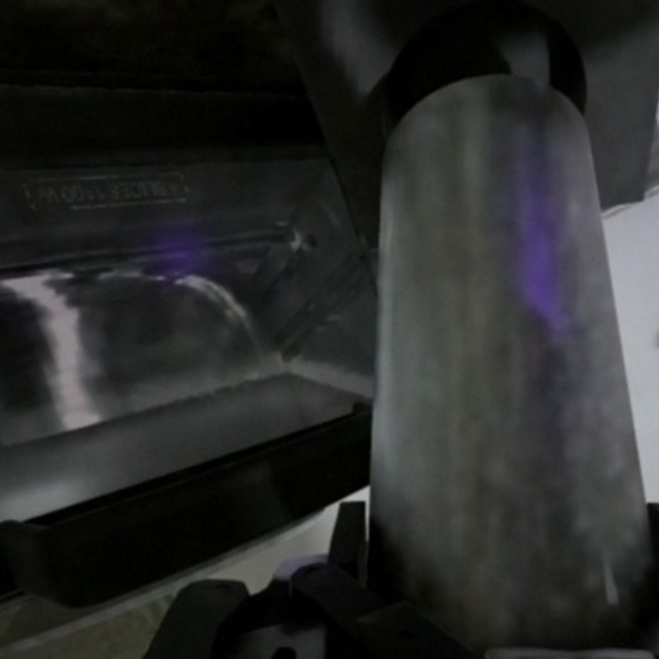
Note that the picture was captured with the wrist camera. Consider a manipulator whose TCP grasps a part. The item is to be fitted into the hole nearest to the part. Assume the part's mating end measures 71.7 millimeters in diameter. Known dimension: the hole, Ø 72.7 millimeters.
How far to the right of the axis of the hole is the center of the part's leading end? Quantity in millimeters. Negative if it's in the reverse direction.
0
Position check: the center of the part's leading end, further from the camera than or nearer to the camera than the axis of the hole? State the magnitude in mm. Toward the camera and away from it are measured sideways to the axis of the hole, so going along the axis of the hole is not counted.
Further, 3 mm
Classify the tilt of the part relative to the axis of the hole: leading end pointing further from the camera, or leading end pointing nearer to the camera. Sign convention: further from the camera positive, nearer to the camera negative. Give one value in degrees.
-9
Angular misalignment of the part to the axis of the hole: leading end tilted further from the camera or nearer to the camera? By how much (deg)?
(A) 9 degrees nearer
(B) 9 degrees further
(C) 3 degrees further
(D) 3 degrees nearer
A
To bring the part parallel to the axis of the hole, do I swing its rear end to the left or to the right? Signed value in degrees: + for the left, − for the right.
0
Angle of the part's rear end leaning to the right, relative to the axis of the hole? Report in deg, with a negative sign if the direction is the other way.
0
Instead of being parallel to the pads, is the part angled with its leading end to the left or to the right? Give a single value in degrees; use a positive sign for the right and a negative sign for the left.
-1
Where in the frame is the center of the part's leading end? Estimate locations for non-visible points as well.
(483, 168)
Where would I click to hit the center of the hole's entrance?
(481, 117)
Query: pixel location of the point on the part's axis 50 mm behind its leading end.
(490, 293)
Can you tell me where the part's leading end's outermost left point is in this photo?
(384, 182)
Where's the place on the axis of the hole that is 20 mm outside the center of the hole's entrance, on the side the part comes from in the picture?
(483, 154)
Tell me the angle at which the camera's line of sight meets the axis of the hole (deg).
33 degrees
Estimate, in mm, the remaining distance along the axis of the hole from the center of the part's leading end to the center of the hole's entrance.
23 mm
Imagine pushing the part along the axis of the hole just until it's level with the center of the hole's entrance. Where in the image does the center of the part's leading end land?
(481, 125)
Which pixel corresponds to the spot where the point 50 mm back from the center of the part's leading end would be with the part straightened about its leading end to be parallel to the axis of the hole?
(488, 277)
